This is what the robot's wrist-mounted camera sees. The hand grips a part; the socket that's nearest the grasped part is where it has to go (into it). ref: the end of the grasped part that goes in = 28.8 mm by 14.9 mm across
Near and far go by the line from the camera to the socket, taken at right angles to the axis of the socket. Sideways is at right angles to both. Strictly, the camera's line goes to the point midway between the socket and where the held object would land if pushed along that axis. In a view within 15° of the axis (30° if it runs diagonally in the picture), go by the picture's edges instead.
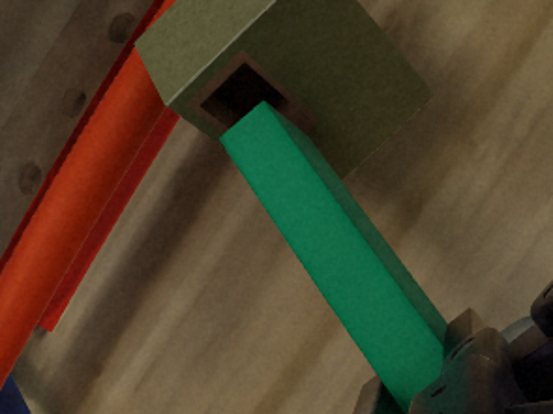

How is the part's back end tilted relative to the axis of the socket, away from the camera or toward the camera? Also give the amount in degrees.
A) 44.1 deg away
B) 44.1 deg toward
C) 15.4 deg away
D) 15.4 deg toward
C
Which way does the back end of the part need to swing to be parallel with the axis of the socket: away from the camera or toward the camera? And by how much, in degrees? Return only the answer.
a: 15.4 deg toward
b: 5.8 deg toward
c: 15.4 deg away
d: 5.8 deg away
a
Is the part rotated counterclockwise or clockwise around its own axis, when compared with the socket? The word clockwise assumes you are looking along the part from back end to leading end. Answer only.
Clockwise
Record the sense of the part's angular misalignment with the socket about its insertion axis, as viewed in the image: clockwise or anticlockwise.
clockwise
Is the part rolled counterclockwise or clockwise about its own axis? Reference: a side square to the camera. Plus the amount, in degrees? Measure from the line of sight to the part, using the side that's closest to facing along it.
Counterclockwise, 10.0 deg
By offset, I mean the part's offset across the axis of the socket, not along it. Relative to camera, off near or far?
Far
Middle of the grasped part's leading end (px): (265, 136)
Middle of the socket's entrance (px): (256, 112)
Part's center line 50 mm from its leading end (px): (373, 289)
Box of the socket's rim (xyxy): [198, 61, 309, 158]
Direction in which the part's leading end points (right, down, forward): [-0.53, -0.71, 0.46]
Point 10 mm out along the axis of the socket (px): (271, 134)
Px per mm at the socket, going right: 3.9
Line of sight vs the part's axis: 59.4 deg
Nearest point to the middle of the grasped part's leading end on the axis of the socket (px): (262, 121)
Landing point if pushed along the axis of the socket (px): (259, 127)
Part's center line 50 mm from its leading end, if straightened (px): (356, 271)
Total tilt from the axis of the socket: 15.4 deg
